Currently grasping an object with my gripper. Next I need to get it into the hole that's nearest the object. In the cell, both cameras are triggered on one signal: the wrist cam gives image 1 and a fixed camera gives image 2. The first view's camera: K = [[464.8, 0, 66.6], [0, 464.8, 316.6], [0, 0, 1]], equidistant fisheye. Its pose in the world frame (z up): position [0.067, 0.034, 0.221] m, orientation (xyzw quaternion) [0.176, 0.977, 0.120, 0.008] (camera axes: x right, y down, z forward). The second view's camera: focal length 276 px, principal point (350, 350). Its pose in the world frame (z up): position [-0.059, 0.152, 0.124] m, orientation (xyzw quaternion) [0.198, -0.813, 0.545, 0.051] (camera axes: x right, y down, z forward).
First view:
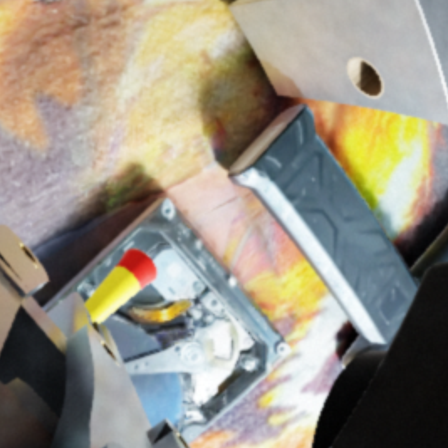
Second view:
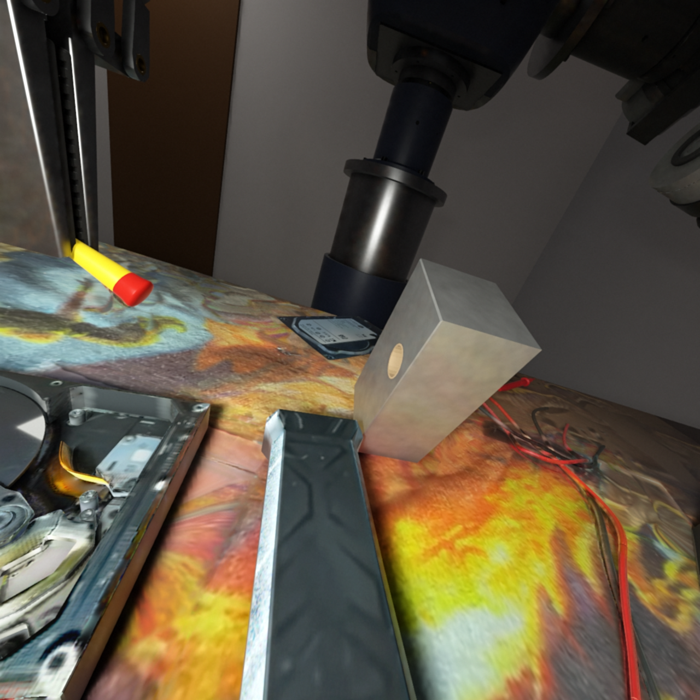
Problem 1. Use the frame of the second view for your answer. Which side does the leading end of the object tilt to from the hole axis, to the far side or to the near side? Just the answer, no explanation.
far side

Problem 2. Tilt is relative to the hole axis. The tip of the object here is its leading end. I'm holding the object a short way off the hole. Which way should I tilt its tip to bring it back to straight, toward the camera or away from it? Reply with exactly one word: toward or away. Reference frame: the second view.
toward

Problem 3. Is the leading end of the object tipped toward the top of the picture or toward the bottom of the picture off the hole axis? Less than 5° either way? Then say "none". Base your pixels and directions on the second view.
down
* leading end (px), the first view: (143, 262)
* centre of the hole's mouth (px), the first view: (365, 77)
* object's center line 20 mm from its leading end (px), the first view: (104, 301)
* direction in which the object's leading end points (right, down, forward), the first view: [0.68, -0.66, 0.31]
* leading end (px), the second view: (144, 296)
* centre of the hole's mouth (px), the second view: (395, 361)
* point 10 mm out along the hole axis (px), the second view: (376, 356)
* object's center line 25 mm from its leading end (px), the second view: (83, 254)
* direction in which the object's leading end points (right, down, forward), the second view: [0.72, 0.61, 0.33]
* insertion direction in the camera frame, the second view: [0.95, 0.25, 0.18]
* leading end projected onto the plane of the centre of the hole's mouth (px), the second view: (395, 361)
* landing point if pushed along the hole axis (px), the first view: (365, 78)

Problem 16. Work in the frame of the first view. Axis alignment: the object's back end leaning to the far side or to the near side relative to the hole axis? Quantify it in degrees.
near side, 26°
